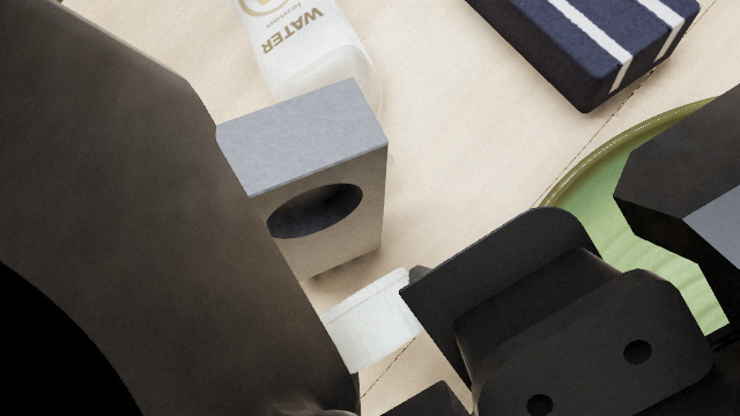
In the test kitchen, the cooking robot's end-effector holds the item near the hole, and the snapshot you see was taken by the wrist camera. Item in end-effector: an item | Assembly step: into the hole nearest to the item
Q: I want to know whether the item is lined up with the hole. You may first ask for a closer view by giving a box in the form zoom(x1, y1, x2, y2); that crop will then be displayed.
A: zoom(180, 130, 450, 400)
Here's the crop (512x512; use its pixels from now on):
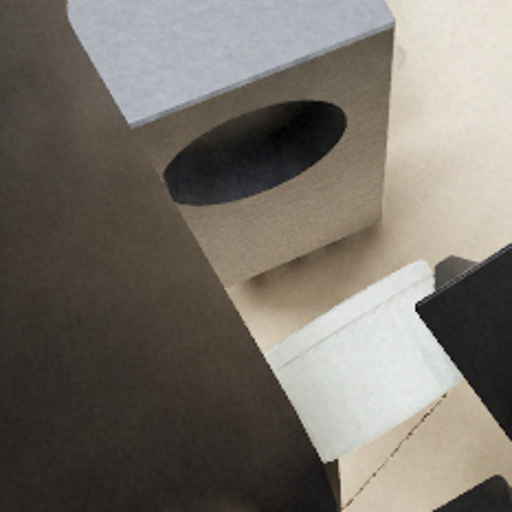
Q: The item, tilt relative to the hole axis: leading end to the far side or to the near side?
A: Near side
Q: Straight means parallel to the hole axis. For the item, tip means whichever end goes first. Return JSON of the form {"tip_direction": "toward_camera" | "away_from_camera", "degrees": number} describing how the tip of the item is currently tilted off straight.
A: {"tip_direction": "toward_camera", "degrees": 7}
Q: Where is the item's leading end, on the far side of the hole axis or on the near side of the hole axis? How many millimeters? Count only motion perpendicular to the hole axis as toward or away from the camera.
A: 1 mm to the near side
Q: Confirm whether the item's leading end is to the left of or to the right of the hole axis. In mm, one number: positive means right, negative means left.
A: 3
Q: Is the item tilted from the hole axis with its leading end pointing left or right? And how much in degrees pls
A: 7° left
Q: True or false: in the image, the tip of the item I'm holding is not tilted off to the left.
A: False
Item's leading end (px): (343, 309)
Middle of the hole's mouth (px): (257, 156)
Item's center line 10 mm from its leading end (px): (374, 361)
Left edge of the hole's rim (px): (164, 195)
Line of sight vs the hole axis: 66°
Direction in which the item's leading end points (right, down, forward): [-0.52, -0.82, 0.23]
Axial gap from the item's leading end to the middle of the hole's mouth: 33 mm
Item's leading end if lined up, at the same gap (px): (325, 318)
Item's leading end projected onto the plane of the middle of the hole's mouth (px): (273, 148)
